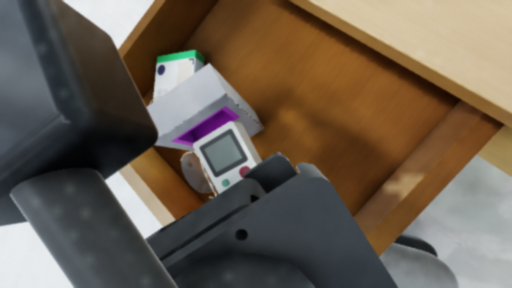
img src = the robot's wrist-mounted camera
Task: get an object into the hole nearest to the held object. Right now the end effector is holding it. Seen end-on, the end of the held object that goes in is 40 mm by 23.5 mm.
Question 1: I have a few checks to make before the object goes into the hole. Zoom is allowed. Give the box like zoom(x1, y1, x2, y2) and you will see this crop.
zoom(140, 80, 280, 220)
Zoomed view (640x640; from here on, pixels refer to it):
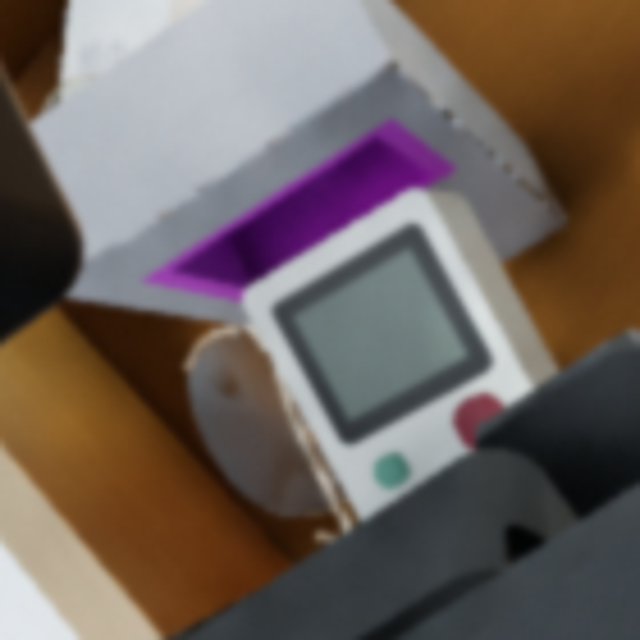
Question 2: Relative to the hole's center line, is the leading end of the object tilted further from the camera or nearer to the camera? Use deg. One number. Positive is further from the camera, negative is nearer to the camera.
-11.4
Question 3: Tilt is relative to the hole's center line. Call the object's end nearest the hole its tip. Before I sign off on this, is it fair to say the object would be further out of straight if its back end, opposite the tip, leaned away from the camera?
Yes
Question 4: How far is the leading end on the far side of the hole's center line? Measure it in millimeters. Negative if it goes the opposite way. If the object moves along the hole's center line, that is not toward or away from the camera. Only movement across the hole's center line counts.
2.1
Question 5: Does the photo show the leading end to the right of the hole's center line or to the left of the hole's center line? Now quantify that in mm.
5.7 mm right
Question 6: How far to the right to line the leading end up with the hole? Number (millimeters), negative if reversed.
-5.7
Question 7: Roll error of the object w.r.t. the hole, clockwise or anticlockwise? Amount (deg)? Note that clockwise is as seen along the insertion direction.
2.8° anticlockwise
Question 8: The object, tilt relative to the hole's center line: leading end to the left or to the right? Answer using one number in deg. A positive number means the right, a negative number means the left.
-2.2
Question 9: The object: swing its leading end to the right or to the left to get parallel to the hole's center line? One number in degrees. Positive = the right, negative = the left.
2.2
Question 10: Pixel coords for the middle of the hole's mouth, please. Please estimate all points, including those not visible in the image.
(309, 221)
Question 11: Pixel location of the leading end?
(352, 238)
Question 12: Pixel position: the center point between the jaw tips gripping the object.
(481, 497)
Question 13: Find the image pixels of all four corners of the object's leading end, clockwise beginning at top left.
(238, 292), (419, 183), (457, 188), (297, 284)
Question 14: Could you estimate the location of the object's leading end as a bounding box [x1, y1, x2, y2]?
[238, 183, 457, 292]
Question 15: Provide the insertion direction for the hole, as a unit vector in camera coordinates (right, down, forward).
[-0.47, -0.85, 0.23]
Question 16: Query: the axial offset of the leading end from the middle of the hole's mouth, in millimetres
5.9
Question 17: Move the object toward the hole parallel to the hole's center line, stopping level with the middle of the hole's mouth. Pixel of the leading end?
(339, 212)
